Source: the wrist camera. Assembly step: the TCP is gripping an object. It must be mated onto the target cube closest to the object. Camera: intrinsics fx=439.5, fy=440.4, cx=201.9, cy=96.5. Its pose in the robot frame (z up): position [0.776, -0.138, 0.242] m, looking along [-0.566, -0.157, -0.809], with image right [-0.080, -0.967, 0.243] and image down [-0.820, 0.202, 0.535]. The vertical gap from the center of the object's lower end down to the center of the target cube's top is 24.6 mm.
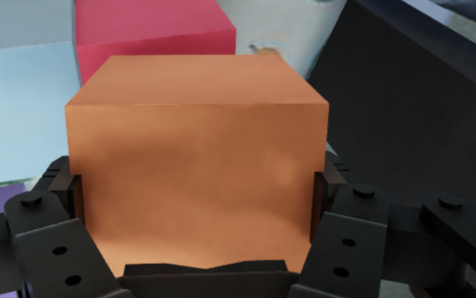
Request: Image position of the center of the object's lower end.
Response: (195, 133)
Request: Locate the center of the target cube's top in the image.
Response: (163, 104)
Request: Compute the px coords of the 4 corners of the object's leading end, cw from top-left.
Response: (110, 55), (278, 53), (271, 204), (119, 206)
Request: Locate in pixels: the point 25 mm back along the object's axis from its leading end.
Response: (196, 157)
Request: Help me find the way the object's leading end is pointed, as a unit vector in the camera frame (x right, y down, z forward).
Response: [-0.03, -0.28, 0.96]
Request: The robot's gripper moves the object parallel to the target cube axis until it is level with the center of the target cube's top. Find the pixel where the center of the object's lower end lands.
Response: (183, 103)
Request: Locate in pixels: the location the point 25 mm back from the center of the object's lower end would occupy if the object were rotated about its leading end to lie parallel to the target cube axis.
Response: (210, 172)
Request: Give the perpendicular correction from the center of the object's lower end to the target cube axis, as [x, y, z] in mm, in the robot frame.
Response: [1.7, 9.8, 0.0]
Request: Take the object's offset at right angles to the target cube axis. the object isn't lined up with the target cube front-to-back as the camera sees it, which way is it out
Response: back, away from the camera
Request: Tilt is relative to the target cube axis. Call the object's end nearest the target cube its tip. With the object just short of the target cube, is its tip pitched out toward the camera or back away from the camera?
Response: Back away from the camera
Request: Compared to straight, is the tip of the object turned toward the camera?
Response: No
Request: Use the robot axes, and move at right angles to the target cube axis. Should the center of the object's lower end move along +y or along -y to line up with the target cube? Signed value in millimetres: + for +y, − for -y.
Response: 9.8
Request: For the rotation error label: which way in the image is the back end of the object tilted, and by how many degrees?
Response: Left, 7°
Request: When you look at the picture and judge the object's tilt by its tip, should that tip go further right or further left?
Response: The tip should go further left.
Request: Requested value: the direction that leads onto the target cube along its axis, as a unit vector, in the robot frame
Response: [0.00, 0.00, -1.00]
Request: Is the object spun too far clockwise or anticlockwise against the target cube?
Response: clockwise
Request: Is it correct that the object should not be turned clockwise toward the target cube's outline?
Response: Yes
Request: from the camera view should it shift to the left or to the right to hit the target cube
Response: to the left
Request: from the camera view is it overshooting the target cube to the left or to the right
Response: to the right
